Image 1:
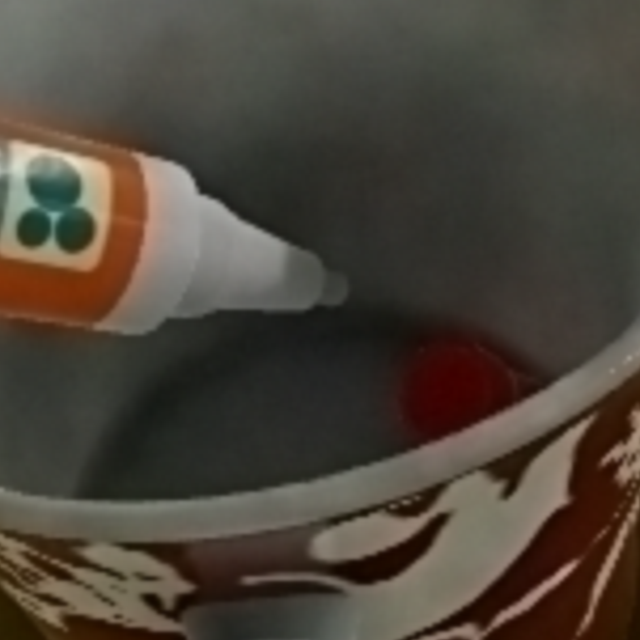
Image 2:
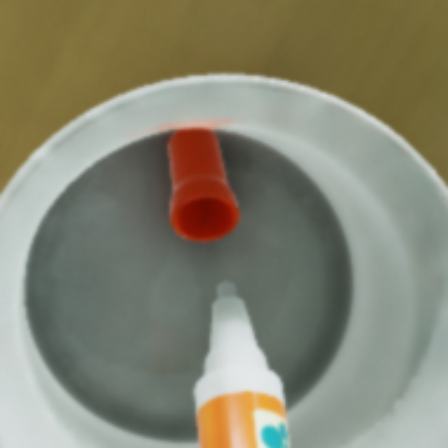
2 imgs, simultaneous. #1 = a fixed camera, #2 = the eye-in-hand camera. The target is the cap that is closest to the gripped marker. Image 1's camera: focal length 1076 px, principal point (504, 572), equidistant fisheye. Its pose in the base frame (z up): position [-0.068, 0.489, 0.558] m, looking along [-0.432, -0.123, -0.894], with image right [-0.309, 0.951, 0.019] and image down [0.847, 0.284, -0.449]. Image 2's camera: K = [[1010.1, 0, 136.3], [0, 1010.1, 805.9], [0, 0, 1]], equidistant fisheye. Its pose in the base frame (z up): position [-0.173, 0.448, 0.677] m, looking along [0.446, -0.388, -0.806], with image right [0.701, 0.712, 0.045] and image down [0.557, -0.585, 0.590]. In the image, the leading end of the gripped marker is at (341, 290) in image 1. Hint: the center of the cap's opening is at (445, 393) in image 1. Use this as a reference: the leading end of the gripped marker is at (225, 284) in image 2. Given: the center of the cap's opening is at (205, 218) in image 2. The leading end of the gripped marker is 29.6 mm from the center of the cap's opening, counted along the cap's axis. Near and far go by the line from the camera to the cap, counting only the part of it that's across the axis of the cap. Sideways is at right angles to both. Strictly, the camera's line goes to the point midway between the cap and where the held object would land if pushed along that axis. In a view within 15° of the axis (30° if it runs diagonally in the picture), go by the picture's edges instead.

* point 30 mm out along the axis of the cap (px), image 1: (286, 344)
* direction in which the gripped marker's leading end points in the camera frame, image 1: [0.62, -0.01, 0.78]
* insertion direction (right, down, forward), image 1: [0.55, 0.06, 0.84]
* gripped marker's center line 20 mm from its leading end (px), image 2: (235, 366)
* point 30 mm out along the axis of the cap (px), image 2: (220, 314)
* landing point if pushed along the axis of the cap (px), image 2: (210, 189)
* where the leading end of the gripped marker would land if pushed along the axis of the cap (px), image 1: (492, 350)
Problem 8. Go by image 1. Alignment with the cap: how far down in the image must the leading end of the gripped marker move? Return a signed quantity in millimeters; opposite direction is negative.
7
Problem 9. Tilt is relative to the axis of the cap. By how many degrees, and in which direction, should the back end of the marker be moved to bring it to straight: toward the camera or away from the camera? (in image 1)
4°, toward the camera
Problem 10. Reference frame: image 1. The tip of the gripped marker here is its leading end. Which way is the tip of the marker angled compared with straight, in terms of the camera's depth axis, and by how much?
Toward the camera, 4°
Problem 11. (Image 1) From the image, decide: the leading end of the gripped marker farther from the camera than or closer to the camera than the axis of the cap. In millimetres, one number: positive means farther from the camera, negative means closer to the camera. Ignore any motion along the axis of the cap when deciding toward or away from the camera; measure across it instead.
-5
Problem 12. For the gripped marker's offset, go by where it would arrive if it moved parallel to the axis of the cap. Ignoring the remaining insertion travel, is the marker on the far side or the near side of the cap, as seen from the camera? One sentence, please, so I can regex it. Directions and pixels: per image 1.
It is on the near side.
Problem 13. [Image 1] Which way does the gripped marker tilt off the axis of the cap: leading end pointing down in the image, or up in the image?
up
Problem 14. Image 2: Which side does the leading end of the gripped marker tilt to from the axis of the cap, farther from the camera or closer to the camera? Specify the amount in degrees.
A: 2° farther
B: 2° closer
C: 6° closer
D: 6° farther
C
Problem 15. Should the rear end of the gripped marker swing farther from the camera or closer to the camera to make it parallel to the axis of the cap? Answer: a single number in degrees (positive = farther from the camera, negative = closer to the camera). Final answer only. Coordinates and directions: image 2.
-6
